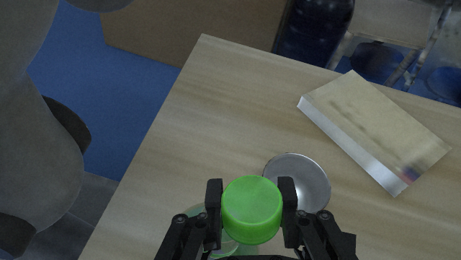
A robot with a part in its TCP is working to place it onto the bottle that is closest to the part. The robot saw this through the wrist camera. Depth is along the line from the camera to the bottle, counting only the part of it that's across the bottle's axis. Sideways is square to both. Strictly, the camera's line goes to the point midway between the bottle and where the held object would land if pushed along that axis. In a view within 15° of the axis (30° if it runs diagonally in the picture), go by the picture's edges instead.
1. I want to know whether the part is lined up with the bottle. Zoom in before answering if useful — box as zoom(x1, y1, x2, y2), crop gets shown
zoom(160, 80, 340, 260)
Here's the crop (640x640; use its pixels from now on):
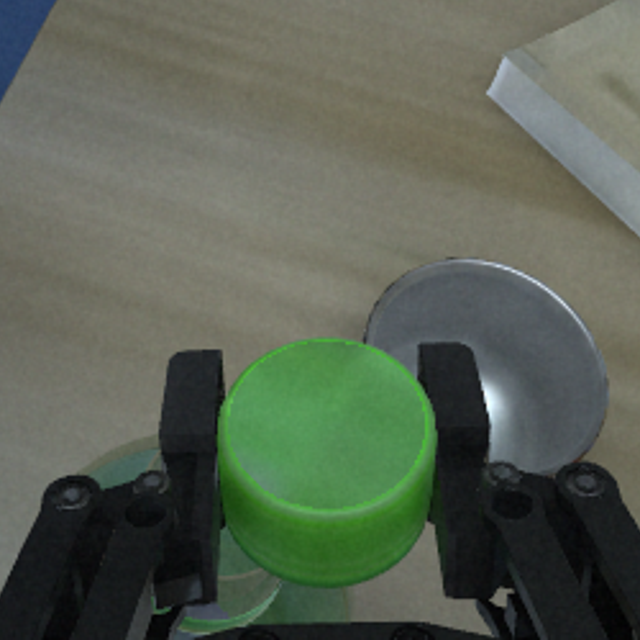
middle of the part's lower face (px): (325, 489)
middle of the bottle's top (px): (223, 501)
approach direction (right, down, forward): [-0.14, 0.59, 0.80]
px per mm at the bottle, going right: 6.8
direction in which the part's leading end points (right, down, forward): [0.06, 0.71, 0.70]
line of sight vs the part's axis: 31°
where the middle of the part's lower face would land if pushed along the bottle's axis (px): (316, 506)
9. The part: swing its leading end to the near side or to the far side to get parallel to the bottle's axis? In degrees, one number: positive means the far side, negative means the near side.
4
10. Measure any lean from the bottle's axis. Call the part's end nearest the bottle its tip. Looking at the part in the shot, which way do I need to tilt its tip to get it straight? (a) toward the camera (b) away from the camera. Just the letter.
b
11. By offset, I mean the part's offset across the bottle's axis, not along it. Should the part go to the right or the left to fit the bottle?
It should go to the left.
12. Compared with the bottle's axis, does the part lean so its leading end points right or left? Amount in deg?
right, 14°
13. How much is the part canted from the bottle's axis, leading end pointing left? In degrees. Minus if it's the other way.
-14
